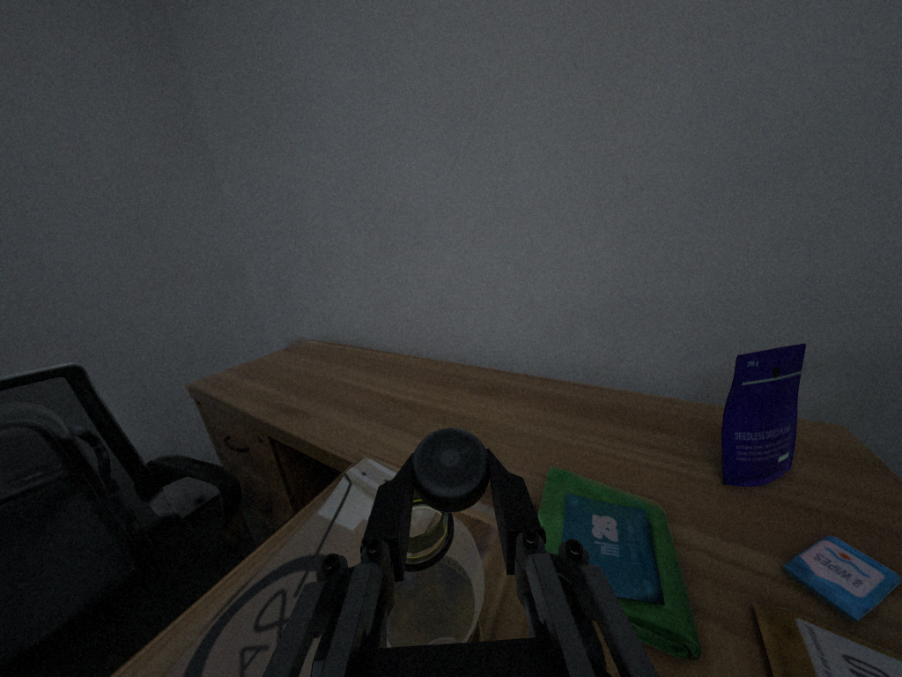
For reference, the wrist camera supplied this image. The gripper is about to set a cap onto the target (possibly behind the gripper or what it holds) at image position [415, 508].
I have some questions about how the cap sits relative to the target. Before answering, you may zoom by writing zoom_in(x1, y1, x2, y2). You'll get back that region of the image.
zoom_in(340, 360, 570, 590)
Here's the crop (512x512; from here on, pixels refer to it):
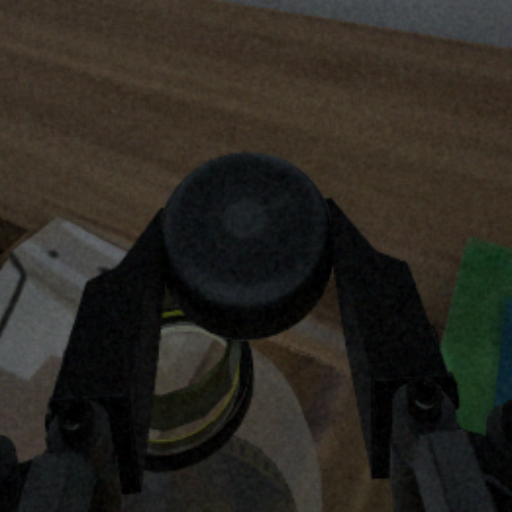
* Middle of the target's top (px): (167,331)
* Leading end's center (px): (247,249)
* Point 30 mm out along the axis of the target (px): (153,236)
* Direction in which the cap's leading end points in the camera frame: [0.04, 0.80, 0.59]
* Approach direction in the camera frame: [0.08, 0.94, 0.33]
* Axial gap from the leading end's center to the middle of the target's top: 23.1 mm
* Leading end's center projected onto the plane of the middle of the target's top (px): (254,321)
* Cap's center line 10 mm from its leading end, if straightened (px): (244,215)
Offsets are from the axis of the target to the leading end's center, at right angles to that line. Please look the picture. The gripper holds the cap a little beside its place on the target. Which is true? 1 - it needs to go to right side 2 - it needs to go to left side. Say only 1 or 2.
2
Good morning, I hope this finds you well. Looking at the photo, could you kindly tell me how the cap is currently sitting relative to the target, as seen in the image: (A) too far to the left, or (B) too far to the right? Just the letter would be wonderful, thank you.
B
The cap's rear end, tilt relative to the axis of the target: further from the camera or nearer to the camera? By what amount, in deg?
17 degrees nearer
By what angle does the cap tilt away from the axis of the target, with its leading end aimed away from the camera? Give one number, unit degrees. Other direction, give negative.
17
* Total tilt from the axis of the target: 17 degrees
